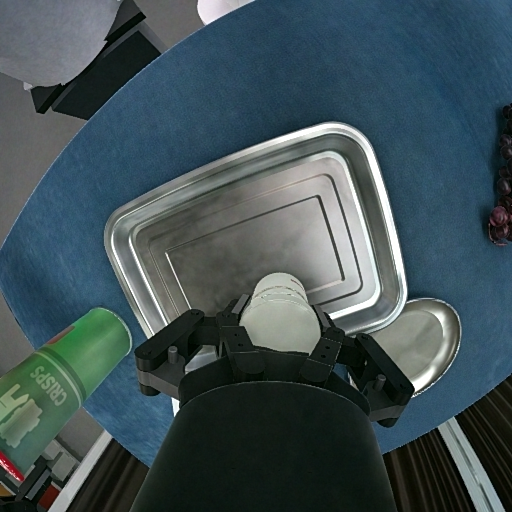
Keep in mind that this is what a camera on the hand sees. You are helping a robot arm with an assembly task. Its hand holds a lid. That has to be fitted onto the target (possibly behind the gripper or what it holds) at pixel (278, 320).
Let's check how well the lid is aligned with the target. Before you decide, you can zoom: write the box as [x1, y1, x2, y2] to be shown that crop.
[210, 250, 360, 400]
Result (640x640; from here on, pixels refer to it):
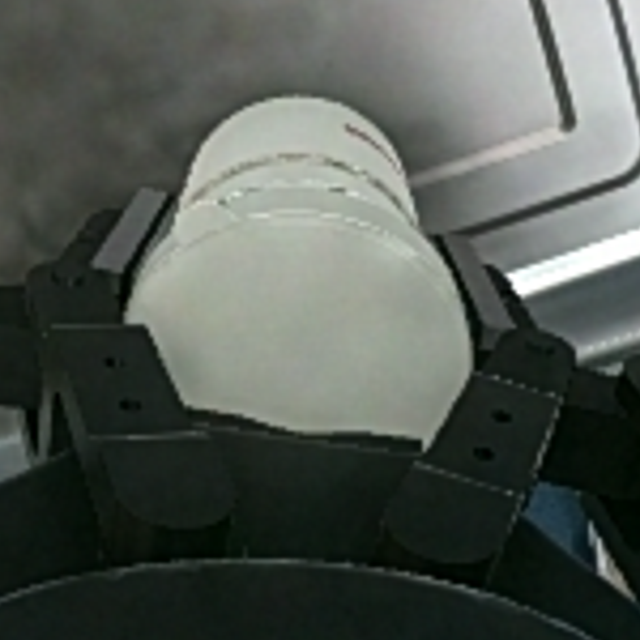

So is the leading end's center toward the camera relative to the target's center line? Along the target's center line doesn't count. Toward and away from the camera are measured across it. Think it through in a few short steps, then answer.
Leading end at (294, 342), target at (294, 302)
Gap along the axis ≈ 16.9 mm
Pushed straight on, it lands at (295, 292)
Its miss has a component of 10.1 px toward the camera
Scale that way ≈ 5.14 px/mm
Offset = 10.1 / 5.14 = 2.0 mm
Final answer: Yes
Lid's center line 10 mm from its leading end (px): (293, 376)
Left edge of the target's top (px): (160, 298)
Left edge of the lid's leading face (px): (125, 337)
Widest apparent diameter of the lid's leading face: 338 px
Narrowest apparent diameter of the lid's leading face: 290 px
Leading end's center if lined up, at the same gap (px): (292, 353)
